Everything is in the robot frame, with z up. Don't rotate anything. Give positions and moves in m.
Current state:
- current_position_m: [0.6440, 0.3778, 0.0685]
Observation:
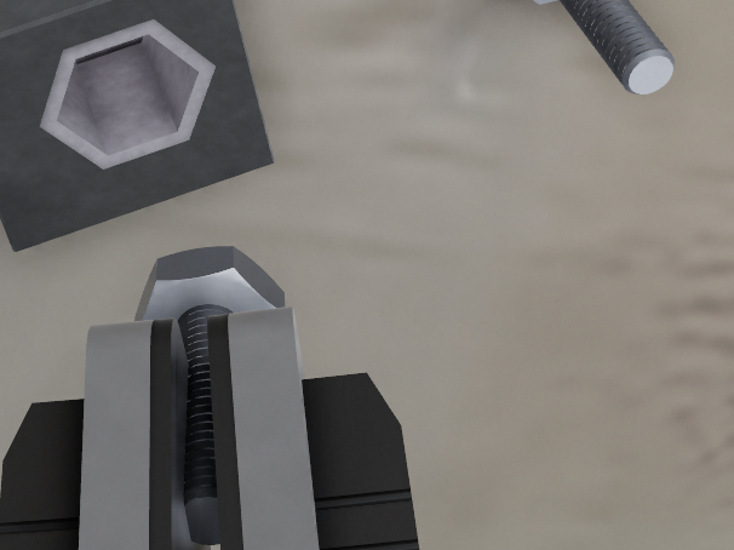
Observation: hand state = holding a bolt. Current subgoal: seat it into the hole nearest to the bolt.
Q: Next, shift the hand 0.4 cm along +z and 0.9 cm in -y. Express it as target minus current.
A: [0.0000, -0.0090, 0.0040]
